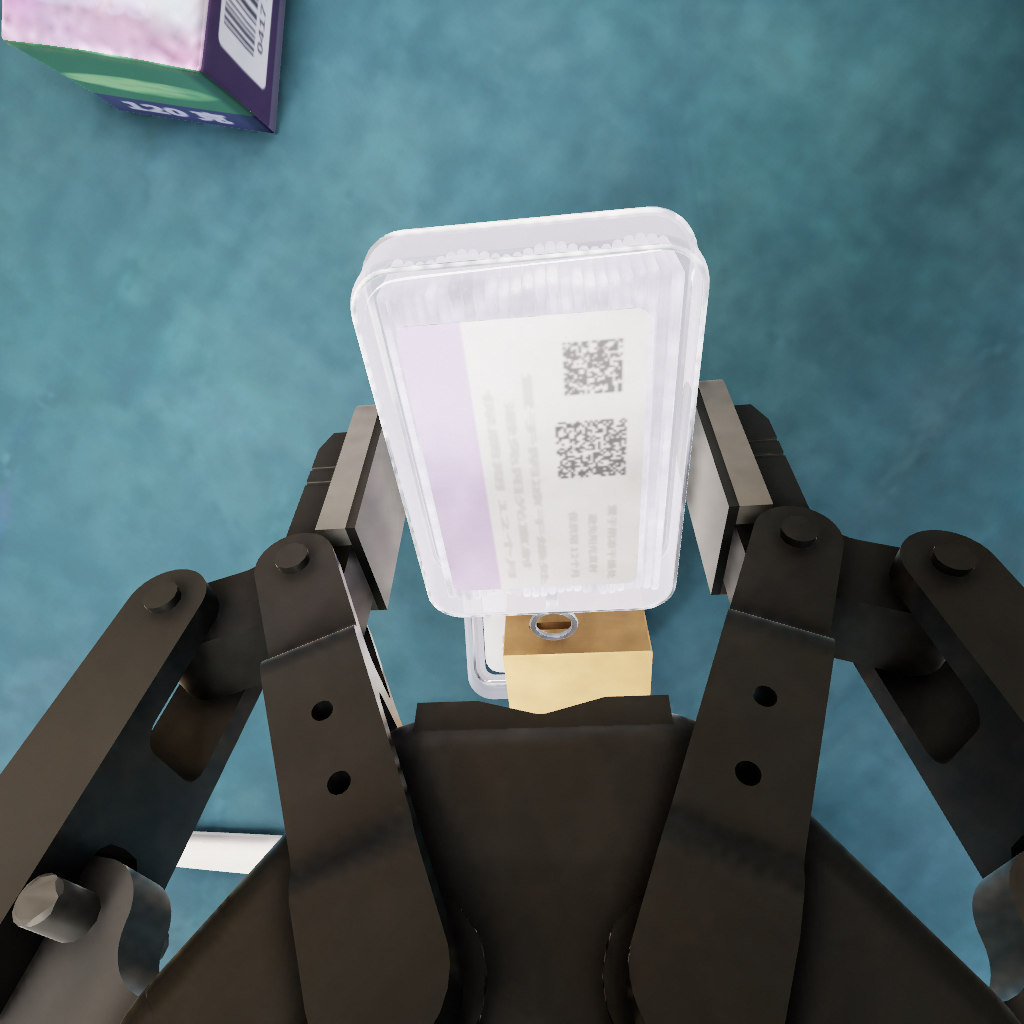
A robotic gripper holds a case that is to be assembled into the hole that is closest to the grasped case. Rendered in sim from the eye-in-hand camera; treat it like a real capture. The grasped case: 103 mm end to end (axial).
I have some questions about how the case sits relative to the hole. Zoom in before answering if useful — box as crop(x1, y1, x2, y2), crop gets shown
crop(470, 480, 680, 690)
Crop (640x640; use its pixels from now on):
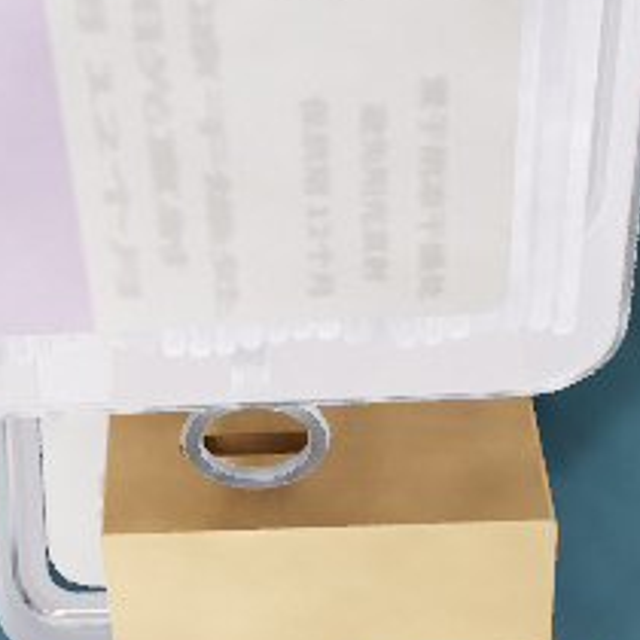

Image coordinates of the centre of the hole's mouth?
x=253, y=443

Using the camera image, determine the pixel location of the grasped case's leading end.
x=259, y=484

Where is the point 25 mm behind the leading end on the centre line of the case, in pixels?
x=243, y=286

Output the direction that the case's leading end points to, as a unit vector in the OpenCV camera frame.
[0.10, 0.75, 0.65]

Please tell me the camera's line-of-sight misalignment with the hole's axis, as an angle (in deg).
45.2

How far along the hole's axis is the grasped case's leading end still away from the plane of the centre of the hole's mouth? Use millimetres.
1 mm

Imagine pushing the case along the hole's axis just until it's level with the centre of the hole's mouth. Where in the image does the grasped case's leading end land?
x=259, y=494

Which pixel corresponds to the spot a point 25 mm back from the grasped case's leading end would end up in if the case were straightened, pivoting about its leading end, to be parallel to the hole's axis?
x=244, y=262

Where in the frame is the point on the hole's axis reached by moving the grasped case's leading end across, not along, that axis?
x=253, y=434

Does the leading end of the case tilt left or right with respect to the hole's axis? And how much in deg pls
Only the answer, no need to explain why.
0.5° right

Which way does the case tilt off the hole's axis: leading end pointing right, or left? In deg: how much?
0.5° right

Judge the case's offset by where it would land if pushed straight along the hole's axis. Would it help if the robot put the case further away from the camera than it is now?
Yes

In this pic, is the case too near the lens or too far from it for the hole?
Too near

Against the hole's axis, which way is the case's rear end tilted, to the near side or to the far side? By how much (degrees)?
6.5° to the near side

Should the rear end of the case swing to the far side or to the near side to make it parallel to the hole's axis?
Far side

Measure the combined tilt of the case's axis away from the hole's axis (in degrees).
6.5

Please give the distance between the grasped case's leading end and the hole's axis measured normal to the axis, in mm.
6
